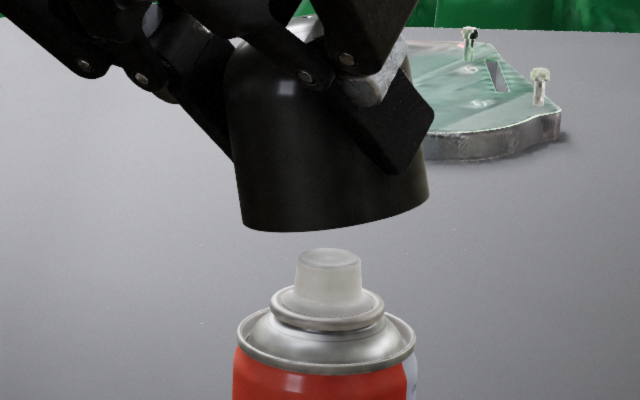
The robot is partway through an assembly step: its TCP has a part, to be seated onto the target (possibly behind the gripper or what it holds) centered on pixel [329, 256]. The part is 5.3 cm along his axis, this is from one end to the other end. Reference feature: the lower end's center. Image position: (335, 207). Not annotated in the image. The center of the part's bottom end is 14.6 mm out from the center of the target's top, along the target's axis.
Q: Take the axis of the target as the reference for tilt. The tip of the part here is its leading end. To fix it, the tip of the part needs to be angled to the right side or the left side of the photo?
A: It needs to be angled to the left side.

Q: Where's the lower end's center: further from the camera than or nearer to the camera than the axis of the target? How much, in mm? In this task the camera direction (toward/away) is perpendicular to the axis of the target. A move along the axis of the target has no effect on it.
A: nearer, 1 mm

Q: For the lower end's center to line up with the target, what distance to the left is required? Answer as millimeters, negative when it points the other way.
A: 1

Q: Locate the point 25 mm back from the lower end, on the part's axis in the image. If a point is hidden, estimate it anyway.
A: (322, 119)

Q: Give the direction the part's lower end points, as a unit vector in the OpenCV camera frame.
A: [0.15, 0.97, 0.20]

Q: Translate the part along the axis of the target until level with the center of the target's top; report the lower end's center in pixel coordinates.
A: (334, 258)

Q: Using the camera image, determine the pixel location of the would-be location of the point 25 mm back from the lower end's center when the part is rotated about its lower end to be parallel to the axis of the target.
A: (339, 119)
